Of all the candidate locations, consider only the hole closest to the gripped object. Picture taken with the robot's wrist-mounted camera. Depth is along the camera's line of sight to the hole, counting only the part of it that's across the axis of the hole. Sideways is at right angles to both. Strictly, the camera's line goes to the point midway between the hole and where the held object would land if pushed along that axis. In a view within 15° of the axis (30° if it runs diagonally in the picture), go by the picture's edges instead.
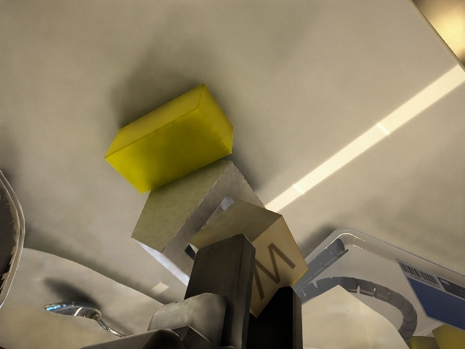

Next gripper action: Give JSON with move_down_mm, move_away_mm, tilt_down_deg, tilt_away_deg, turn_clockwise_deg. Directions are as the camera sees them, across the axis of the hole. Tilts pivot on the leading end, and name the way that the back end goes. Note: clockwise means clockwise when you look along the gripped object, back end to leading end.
{"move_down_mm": 0.0, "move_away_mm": 10.8, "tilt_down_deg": -8, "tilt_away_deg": 7, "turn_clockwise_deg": -9}
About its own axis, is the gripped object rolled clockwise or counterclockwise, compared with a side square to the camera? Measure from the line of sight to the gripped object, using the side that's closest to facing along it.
clockwise
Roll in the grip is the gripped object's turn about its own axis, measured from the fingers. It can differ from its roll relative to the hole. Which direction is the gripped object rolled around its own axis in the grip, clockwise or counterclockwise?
clockwise
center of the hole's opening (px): (226, 242)
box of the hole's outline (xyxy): [184, 193, 260, 290]
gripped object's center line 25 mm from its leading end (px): (262, 265)
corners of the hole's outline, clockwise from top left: (227, 193), (260, 235), (225, 290), (184, 251)
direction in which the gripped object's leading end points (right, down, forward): [-0.53, -0.17, 0.83]
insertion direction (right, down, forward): [-0.66, -0.08, 0.75]
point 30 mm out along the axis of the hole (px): (271, 259)
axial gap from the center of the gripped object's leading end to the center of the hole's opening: 13.2 mm
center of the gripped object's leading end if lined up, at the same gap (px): (244, 249)
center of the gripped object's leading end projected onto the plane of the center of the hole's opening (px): (210, 236)
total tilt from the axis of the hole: 10°
